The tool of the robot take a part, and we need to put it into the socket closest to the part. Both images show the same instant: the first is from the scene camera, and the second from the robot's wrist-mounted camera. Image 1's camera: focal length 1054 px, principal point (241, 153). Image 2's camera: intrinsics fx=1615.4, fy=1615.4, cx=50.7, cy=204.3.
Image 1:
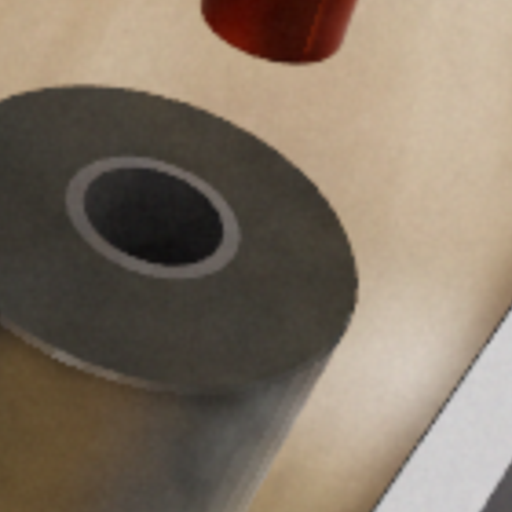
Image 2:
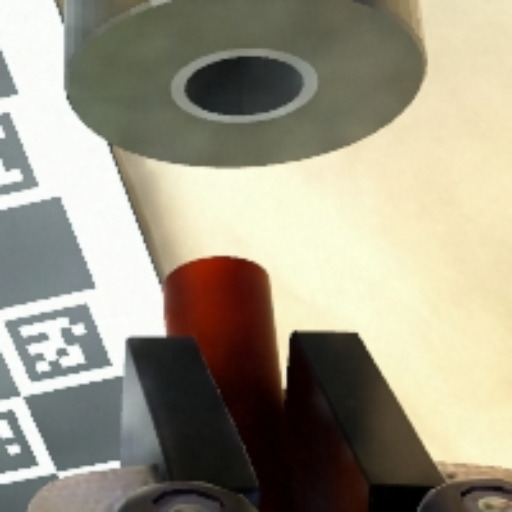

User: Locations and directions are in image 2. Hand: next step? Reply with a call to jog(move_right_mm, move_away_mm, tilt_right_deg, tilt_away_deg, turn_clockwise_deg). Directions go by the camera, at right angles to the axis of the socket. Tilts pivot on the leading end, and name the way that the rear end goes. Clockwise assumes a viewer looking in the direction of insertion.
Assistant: jog(4.5, -0.1, -2, 4, 0)
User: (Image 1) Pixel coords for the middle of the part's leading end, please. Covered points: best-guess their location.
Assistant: (270, 26)
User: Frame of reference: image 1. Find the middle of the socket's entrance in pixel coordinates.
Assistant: (154, 214)
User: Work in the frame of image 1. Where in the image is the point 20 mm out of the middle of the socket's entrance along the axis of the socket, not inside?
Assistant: (217, 43)
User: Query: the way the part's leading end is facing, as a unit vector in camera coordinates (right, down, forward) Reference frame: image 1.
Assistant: [-0.24, 0.78, 0.58]
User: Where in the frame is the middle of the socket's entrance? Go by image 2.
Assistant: (244, 86)
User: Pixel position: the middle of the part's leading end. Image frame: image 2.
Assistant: (215, 279)
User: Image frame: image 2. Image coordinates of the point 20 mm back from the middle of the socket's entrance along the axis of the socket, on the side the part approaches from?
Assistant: (253, 239)
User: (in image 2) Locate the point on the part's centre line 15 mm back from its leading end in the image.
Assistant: (227, 402)
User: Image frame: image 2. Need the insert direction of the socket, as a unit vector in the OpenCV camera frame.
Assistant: [0.00, -0.90, 0.44]
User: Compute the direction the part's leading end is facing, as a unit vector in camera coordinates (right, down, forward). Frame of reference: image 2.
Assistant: [-0.03, -0.86, 0.50]
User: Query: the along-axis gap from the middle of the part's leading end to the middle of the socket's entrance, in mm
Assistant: 24.7 mm
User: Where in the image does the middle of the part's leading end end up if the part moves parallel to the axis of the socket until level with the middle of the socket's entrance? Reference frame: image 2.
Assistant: (206, 89)
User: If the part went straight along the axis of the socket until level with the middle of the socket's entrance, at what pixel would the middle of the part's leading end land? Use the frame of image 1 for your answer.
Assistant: (183, 243)
